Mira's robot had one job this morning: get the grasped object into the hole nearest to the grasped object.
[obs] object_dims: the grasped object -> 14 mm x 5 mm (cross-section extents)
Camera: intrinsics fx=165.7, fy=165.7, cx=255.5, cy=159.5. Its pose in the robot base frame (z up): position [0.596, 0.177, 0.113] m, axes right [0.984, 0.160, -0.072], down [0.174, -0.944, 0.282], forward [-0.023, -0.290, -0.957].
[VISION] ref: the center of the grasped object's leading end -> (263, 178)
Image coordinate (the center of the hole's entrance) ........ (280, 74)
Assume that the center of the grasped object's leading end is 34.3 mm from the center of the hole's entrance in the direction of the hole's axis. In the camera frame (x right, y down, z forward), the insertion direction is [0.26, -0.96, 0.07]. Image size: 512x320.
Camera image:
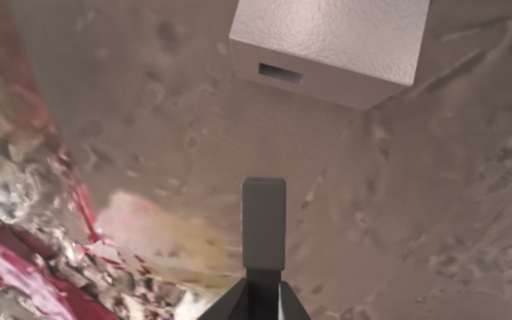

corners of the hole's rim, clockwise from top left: (258, 62), (305, 74), (300, 84), (258, 73)
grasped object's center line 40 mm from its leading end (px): (263, 291)
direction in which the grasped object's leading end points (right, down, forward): [0.00, -0.99, -0.12]
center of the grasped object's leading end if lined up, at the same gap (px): (253, 176)
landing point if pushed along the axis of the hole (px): (289, 79)

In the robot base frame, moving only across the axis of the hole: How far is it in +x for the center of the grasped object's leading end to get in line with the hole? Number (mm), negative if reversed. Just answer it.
-3.3

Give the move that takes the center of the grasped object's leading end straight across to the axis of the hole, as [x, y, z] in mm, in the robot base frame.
[-3.3, 0.7, 1.2]

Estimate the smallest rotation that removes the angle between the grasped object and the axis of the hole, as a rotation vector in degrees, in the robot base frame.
[-11, -4, -14]

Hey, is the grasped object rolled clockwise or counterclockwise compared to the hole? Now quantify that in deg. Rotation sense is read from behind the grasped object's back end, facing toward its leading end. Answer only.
counterclockwise, 7°

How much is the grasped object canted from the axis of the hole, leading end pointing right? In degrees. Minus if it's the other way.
-14

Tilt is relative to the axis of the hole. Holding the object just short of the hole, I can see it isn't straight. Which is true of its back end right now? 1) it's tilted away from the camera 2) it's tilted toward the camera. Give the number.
1

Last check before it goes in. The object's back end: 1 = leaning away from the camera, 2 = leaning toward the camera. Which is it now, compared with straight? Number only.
1

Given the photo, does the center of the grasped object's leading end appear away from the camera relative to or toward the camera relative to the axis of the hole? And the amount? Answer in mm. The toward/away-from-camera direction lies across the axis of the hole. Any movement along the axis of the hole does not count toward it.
away, 1.4 mm
